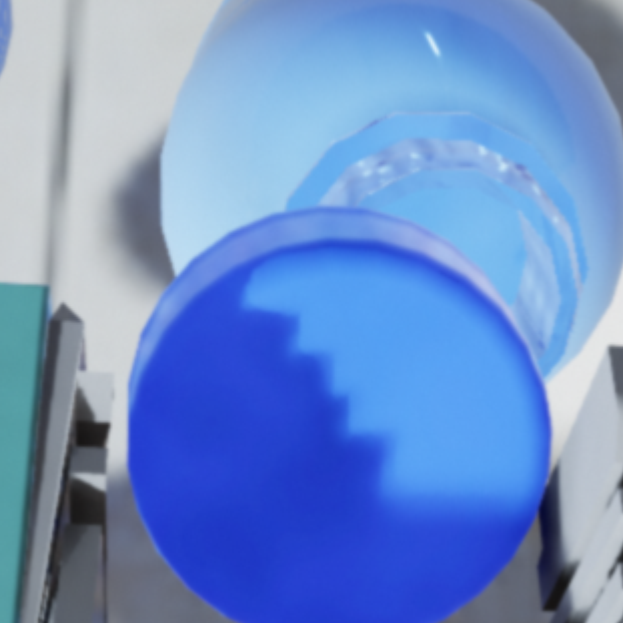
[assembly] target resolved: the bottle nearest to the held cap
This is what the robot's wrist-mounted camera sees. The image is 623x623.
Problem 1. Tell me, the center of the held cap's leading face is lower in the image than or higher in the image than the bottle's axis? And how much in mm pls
0.1 mm lower
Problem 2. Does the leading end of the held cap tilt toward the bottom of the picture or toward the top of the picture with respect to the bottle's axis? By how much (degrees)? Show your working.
Leading end at (332, 405)
10 mm back along its center line: (341, 440)
If it were straight, that would be at (338, 442)
The difference has a component of 2.0 px toward the top of the picture
At about 14.26 px/mm, that's 2.0 / 14.26 = 0.1 mm
Its rear end leans asin(0.1 / 10) = 1° that way, so its leading end points toward the bottom of the picture
=> 1° down
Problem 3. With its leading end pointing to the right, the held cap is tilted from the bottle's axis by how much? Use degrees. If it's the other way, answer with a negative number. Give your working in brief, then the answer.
Leading end at (332, 405)
10 mm back along its center line: (341, 440)
If it were straight, that would be at (338, 442)
The difference has a component of 3.1 px to the right
At about 14.88 px/mm, that's 3.1 / 14.88 = 0.2 mm
Its rear end leans asin(0.2 / 10) = 1° that way, so its leading end points to the left
=> -1
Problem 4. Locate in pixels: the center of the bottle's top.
(446, 299)
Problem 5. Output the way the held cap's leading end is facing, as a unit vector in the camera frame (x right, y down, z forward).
[-0.15, -0.24, 0.96]
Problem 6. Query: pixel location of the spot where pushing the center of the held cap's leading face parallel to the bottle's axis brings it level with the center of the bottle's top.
(317, 303)
